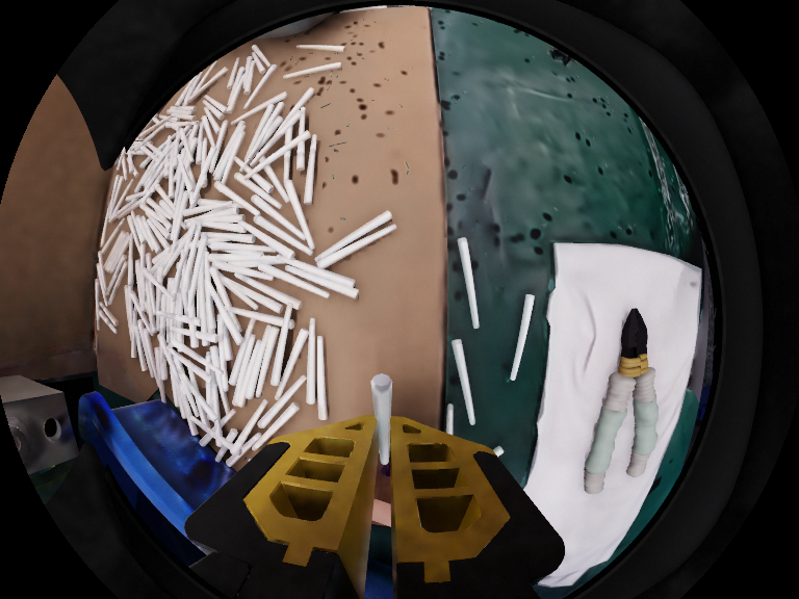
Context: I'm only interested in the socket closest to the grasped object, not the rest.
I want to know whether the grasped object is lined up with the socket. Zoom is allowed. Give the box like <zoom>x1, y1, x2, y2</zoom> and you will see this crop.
<zoom>340, 410, 450, 520</zoom>
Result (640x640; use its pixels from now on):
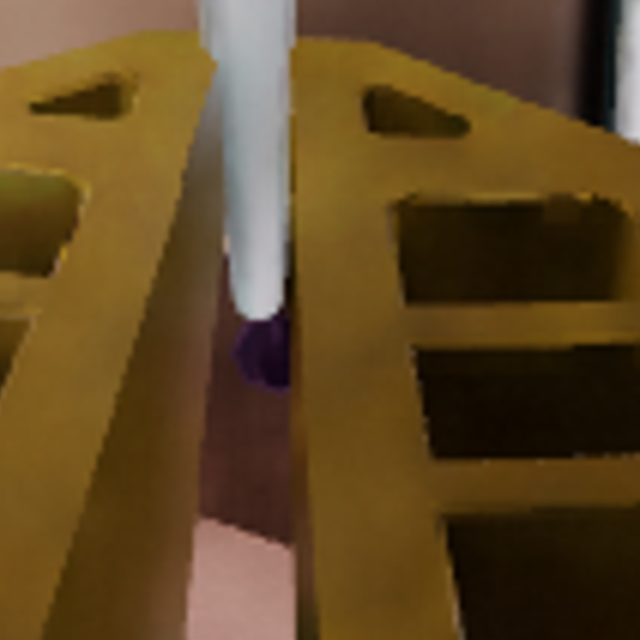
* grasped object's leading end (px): (258, 303)
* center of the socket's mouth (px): (278, 351)
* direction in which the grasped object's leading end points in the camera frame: [-0.02, 0.85, 0.52]
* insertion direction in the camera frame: [0.08, 0.86, 0.51]
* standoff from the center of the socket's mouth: 9.3 mm
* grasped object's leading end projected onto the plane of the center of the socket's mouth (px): (273, 355)
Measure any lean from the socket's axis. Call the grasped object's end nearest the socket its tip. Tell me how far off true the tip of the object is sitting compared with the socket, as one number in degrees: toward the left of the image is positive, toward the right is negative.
5°
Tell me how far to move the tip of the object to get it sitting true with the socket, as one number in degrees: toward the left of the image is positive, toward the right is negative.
-5°
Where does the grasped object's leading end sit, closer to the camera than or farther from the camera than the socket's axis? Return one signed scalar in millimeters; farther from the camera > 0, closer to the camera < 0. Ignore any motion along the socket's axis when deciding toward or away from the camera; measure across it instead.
-0.2
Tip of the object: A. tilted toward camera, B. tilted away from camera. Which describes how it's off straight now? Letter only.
B
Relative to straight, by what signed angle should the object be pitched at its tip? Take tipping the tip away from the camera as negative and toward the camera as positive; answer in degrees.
+2°
